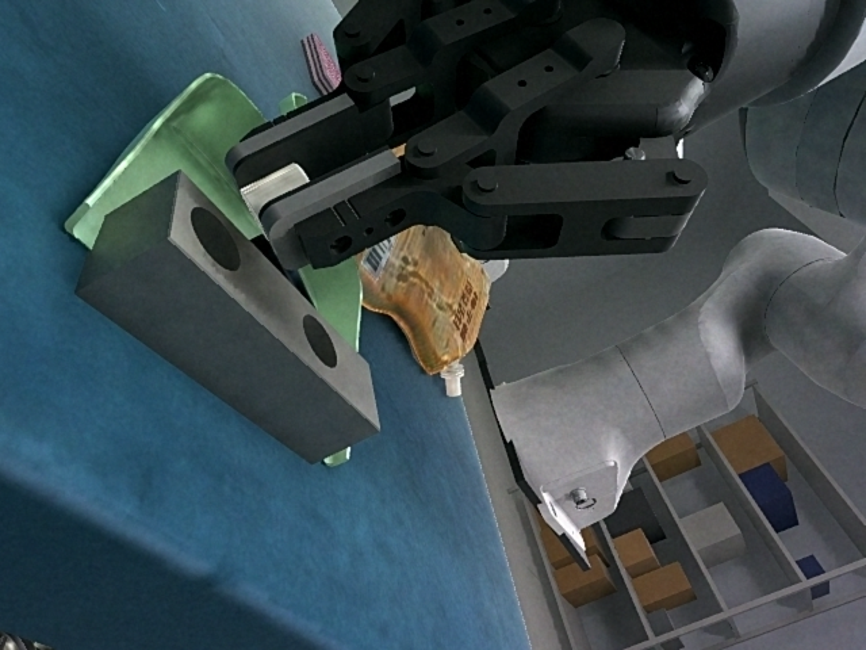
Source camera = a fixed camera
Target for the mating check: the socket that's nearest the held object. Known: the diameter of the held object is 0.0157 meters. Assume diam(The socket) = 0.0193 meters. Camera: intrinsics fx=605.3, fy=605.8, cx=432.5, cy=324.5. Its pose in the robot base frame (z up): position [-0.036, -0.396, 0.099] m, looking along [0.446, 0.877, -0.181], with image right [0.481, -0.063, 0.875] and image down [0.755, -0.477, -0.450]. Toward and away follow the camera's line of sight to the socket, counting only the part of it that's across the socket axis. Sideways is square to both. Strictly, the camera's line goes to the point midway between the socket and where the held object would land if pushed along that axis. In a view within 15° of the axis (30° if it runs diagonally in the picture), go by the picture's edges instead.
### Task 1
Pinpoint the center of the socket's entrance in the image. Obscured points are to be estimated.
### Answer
x=216, y=239

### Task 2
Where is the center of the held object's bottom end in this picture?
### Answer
x=255, y=217

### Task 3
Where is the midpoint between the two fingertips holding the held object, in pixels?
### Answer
x=280, y=202

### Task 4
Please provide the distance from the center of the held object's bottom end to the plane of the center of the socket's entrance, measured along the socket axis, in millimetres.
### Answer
12.3 mm

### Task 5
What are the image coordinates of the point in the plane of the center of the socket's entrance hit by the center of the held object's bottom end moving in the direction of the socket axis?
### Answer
x=217, y=239

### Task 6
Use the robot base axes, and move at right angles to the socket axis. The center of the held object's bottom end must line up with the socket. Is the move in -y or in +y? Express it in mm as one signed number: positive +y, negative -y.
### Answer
-0.5

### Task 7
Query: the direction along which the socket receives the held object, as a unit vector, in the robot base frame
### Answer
[0.00, 0.00, -1.00]

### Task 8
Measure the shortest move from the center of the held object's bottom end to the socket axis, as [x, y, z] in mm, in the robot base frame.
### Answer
[-0.4, -0.5, 0.0]

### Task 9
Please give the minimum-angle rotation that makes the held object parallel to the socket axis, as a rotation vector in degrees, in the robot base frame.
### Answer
[22, -7, 0]

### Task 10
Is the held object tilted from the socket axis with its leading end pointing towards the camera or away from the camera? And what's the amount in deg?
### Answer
towards, 23 deg

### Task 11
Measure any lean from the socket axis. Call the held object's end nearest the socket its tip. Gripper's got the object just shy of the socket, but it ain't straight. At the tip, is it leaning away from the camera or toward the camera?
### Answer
Toward
